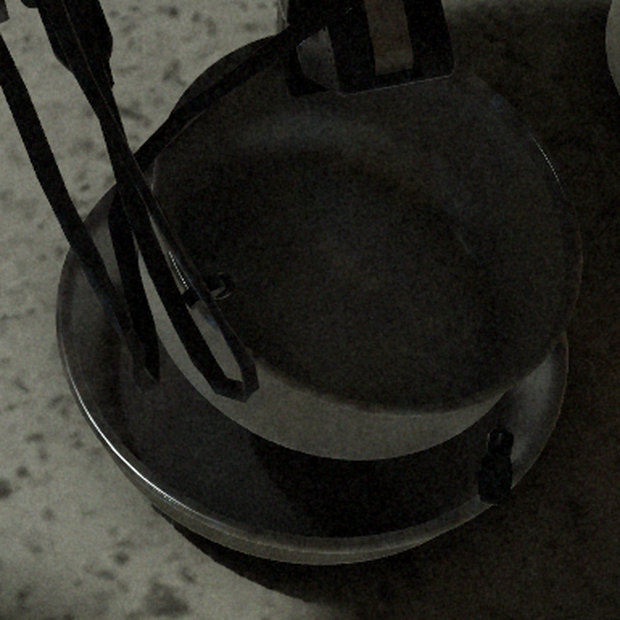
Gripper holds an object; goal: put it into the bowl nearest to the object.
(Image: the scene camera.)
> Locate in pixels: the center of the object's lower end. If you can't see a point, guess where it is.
[321, 300]
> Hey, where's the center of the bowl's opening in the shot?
[314, 327]
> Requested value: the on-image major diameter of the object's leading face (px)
356 px
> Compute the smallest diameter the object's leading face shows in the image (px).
290 px
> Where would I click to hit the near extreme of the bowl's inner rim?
[262, 528]
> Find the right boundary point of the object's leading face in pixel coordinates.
[486, 359]
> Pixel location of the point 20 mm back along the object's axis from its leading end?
[344, 261]
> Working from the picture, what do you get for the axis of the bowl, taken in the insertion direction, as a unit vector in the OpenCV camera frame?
[-0.15, 0.56, 0.81]
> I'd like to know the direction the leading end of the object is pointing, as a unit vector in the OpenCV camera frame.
[-0.30, 0.49, 0.82]
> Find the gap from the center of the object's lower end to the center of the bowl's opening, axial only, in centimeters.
1.18 cm
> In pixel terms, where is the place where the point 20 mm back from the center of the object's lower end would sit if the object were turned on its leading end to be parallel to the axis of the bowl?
[332, 255]
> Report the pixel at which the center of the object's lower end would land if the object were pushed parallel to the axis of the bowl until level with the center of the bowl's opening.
[314, 326]
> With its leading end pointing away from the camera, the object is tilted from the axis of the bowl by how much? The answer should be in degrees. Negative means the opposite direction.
2
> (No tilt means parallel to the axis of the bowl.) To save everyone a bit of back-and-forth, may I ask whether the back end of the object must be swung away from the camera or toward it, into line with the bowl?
Away
